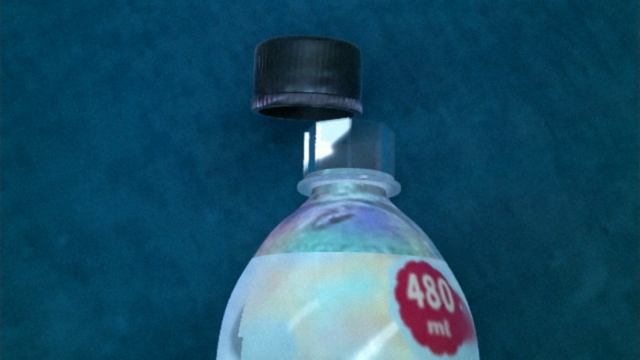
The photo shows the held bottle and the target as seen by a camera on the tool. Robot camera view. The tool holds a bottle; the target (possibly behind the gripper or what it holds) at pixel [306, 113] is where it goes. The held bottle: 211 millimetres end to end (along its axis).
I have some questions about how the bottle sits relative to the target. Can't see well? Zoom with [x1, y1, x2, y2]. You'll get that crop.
[220, 20, 560, 360]
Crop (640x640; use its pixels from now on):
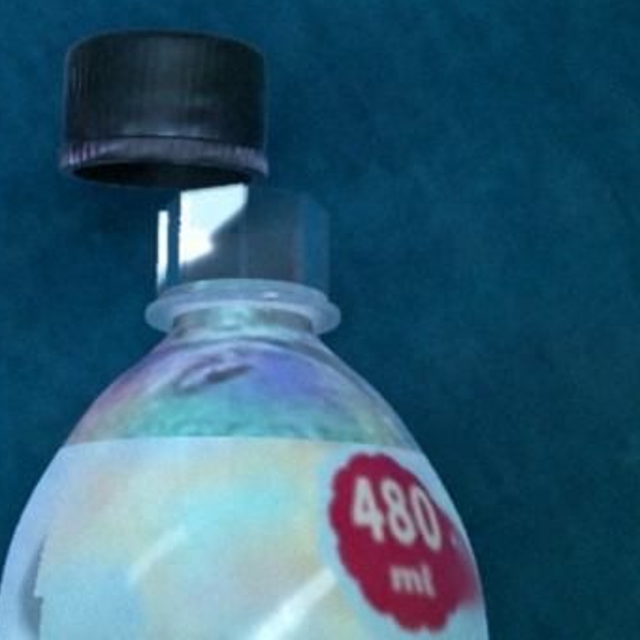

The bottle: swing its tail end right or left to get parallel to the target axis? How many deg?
0°

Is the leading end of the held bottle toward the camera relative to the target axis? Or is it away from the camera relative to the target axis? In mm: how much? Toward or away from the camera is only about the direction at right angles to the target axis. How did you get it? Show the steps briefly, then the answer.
Leading end at (243, 212), target at (162, 176)
Gap along the axis ≈ 4.6 mm
Pushed straight in, it lands at (244, 182)
Its miss has a component of 4.3 px away from the camera
Scale that way ≈ 0.92 px/mm
Offset = 4.3 / 0.92 = 4.7 mm
Final answer: Away, 4.7 mm

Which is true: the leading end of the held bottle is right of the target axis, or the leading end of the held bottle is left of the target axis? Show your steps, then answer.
Leading end at (243, 212), target at (162, 176)
Gap along the axis ≈ 4.6 mm
Pushed straight in, it lands at (244, 182)
Its miss has a component of 81.7 px right
Scale that way ≈ 6.57 px/mm
Offset = 81.7 / 6.57 = 12.4 mm
Final answer: Right

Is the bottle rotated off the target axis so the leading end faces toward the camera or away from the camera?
Away

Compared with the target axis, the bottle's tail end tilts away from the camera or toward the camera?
Toward
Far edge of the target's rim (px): (165, 188)
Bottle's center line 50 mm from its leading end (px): (239, 544)
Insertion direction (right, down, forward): [0.03, -1.00, 0.03]
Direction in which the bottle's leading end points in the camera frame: [0.02, -0.97, 0.24]
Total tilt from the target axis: 12°
